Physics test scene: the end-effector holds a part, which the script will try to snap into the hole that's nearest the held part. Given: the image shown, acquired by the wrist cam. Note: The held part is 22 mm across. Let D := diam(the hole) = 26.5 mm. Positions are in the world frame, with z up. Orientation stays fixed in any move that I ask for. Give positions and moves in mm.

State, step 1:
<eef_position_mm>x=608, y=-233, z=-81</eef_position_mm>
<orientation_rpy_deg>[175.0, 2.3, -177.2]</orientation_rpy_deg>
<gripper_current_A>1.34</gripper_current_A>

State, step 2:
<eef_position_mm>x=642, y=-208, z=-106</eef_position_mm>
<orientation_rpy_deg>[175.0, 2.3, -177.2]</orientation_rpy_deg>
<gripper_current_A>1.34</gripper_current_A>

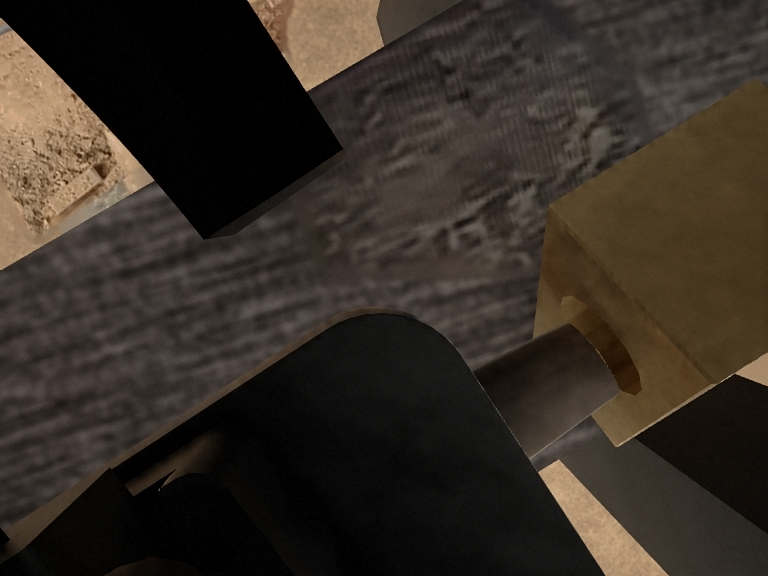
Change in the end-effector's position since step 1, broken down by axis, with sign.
x=34, y=25, z=-25
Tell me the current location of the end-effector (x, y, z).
x=642, y=-208, z=-106
